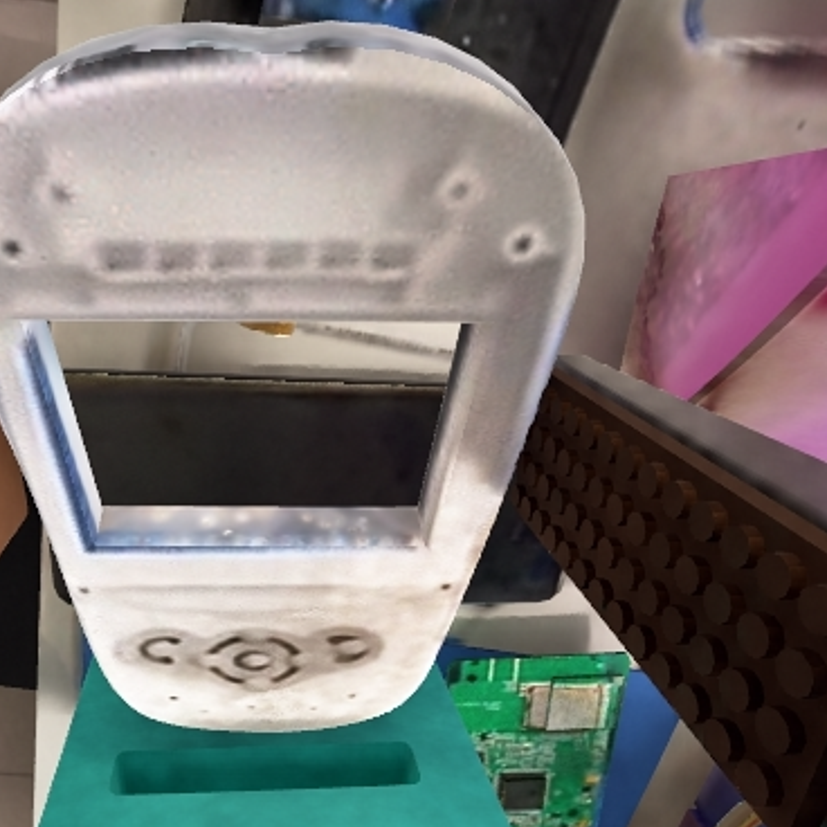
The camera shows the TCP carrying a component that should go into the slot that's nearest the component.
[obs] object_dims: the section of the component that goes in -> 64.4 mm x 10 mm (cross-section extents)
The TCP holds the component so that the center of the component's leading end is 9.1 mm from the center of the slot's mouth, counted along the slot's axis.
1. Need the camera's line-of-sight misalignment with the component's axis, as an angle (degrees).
25 degrees
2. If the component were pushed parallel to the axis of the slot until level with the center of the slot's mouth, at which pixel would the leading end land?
[267, 745]
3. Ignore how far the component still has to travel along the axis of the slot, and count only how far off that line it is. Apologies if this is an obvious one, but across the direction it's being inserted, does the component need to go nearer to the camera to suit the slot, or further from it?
nearer
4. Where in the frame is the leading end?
[267, 713]
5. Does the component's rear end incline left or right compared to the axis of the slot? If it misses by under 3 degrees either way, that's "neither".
neither
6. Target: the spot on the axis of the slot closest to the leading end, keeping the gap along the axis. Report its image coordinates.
[263, 734]
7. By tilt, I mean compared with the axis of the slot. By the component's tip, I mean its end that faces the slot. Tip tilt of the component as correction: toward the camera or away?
As correction, the tip should be tilted 24° toward the camera.
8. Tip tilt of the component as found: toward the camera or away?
As found, the tip is tilted 24° away from the camera.
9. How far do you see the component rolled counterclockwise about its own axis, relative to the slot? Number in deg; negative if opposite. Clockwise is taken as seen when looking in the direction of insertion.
-2
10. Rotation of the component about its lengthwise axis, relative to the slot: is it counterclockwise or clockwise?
clockwise
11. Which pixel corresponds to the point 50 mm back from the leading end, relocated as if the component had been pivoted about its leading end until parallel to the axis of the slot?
[263, 510]
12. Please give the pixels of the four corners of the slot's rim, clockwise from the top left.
[116, 751], [409, 741], [423, 784], [106, 796]
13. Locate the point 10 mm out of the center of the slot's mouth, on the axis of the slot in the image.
[263, 731]
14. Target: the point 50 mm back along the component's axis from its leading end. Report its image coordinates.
[267, 582]
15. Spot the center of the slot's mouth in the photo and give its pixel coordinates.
[264, 767]
